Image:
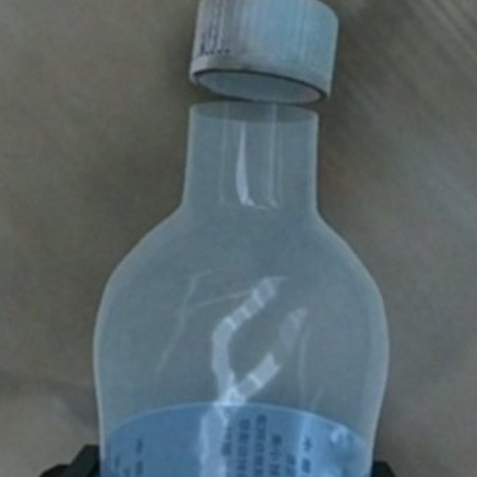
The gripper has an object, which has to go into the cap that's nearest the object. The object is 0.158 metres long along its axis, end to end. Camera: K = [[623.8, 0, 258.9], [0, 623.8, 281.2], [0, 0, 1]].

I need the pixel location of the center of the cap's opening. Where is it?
[259, 88]

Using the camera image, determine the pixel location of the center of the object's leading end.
[254, 112]

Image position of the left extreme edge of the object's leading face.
[190, 109]

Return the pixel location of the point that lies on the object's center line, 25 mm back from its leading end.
[247, 237]

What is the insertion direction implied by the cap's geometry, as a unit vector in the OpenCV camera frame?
[0.13, -0.99, -0.09]

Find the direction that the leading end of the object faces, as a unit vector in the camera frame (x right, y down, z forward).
[0.05, -0.99, -0.11]

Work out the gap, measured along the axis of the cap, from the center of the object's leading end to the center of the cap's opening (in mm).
8.0

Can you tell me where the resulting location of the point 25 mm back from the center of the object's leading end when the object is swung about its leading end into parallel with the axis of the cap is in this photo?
[238, 236]

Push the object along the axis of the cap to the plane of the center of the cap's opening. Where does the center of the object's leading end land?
[259, 72]

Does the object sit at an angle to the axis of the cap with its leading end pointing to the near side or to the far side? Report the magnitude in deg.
1 deg to the near side

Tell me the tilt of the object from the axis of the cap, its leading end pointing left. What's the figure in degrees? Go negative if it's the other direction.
5

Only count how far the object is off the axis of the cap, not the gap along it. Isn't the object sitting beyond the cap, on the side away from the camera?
No

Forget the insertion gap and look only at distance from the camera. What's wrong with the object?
Too close to the camera.

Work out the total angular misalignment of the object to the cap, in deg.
5
